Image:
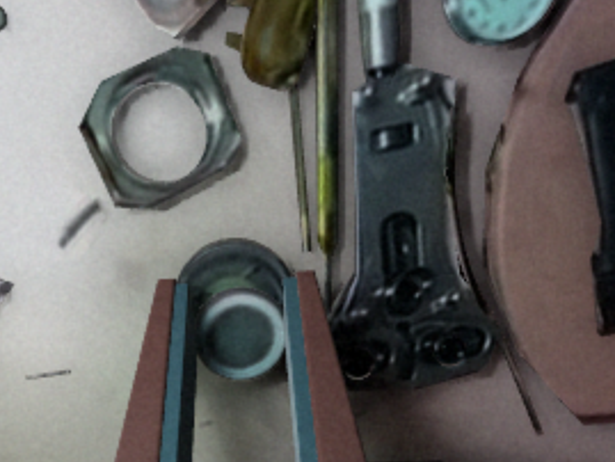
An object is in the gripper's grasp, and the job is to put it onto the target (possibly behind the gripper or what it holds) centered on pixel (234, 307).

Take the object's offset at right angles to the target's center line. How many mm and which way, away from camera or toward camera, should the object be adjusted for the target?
4.8 mm toward the camera.
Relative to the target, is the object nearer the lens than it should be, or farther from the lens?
Farther
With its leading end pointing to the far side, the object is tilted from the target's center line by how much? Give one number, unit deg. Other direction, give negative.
+4
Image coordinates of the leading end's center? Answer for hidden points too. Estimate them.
[241, 333]
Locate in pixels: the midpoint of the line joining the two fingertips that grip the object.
[238, 316]
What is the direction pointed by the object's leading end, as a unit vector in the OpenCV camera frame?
[0.02, -0.29, 0.96]
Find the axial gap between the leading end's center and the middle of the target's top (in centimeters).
0.67
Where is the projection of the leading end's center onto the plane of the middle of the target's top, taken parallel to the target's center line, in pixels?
[241, 325]
